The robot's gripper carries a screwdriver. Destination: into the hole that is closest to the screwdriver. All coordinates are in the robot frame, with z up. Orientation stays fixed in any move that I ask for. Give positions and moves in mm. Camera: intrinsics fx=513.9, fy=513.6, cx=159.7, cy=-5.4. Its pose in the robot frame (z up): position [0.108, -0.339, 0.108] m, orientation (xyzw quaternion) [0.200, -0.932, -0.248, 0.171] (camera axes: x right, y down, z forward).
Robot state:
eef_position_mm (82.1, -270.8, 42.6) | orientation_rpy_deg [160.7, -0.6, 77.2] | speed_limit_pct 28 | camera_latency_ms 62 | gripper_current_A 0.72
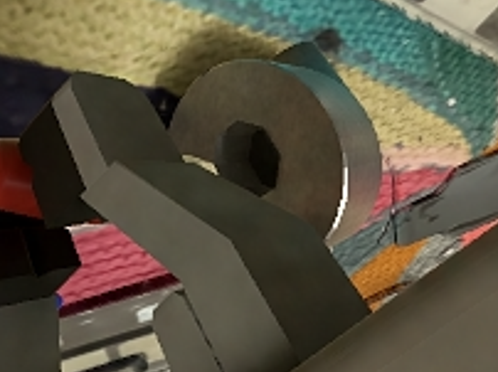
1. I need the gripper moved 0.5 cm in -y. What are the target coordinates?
(82.1, -275.8, 42.6)
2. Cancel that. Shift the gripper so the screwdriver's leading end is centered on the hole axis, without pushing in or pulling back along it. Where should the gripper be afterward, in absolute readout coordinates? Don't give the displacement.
(81.3, -279.0, 41.1)
